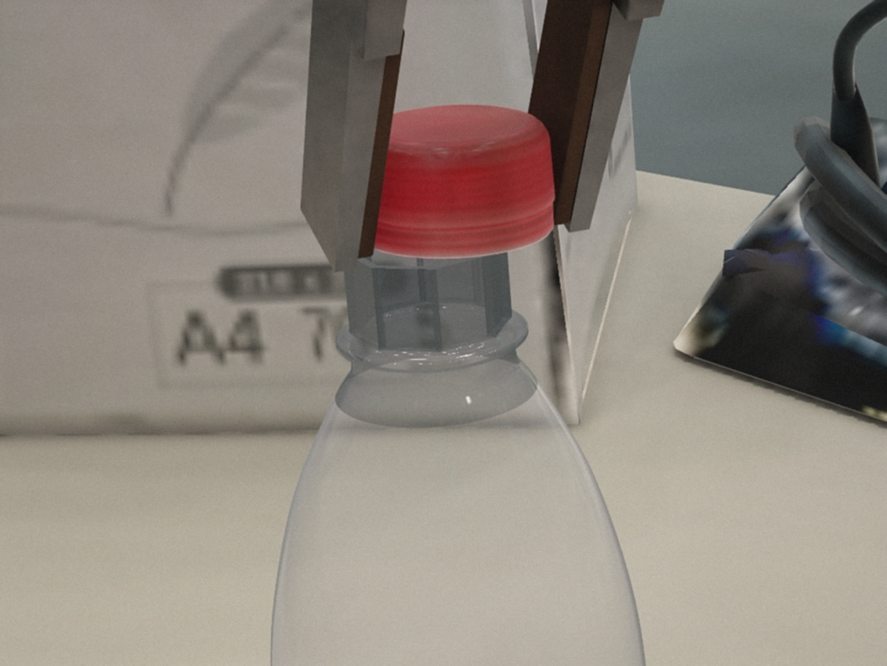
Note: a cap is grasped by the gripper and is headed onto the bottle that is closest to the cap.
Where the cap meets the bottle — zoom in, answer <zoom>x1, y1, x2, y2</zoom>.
<zoom>250, 0, 680, 430</zoom>
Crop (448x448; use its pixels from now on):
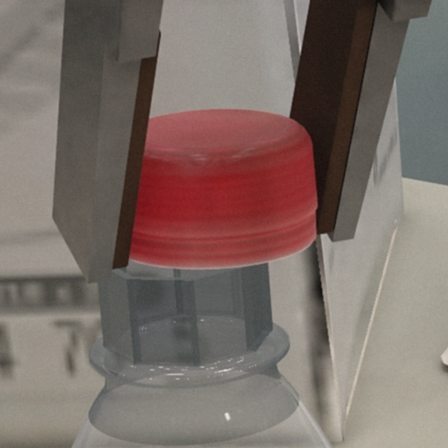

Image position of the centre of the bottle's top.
(181, 254)

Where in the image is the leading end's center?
(215, 241)

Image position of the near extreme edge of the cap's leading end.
(218, 269)

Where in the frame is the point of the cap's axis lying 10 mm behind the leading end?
(212, 179)

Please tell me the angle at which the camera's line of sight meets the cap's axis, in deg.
74

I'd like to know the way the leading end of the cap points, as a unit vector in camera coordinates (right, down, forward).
[0.05, 0.95, 0.30]

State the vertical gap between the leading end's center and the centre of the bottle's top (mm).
2.9

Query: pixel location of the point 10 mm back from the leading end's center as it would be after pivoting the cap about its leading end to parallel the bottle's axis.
(210, 180)

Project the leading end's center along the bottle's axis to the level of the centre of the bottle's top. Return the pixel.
(216, 259)

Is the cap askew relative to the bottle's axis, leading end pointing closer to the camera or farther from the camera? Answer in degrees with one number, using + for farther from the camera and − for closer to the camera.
-2

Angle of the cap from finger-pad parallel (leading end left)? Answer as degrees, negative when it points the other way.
0

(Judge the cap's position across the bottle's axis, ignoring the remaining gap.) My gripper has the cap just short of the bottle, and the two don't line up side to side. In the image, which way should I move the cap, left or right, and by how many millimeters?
Left, 5.4 mm

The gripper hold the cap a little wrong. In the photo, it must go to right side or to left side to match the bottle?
Left side

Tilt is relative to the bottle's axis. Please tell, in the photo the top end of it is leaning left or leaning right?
right

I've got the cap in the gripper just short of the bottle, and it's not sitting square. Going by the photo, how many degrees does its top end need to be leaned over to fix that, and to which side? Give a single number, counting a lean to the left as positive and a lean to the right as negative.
2°

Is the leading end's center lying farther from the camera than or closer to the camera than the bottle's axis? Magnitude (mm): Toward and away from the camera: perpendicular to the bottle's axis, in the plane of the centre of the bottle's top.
3.8 mm closer

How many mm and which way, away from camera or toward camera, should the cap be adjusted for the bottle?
3.8 mm away from the camera.
